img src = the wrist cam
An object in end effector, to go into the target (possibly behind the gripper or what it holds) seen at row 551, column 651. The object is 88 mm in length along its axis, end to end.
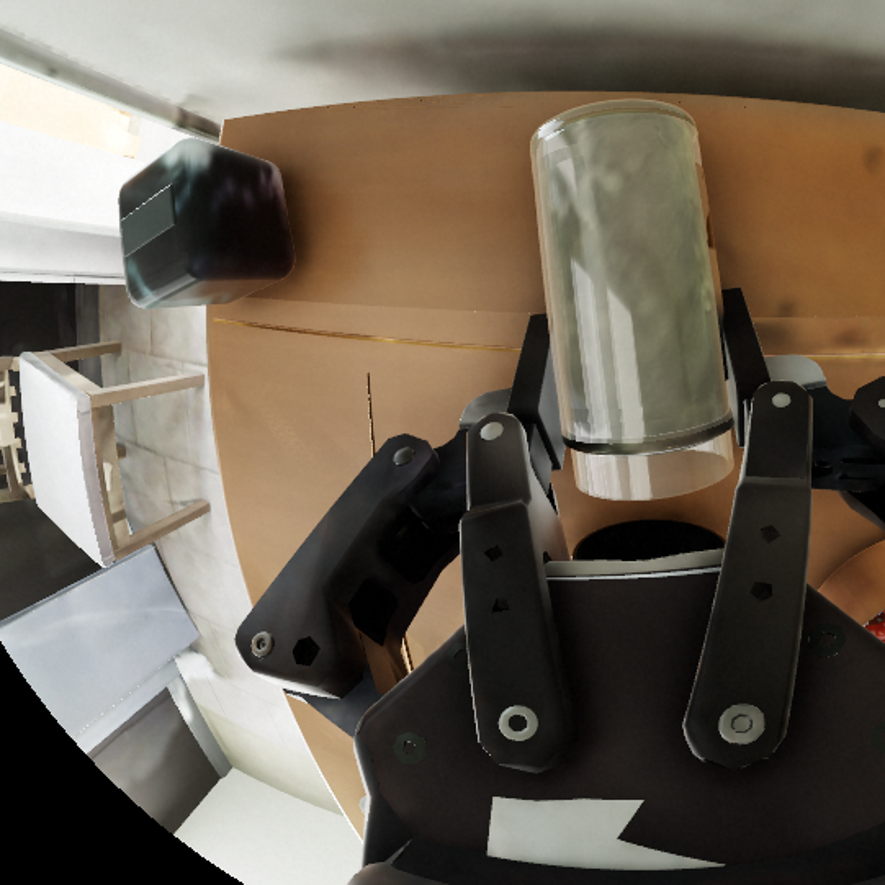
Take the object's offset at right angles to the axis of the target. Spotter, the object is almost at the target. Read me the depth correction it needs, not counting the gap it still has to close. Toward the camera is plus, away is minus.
-6.7 mm
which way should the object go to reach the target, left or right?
left
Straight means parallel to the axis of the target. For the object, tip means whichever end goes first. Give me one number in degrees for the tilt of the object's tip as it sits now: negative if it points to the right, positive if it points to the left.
-5.6°
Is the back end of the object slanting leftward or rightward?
It slants leftward.
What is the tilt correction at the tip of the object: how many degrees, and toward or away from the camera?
2.9° away from the camera
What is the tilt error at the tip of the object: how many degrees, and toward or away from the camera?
2.9° toward the camera
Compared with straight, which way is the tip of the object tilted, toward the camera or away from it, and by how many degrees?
Toward the camera, 2.9°
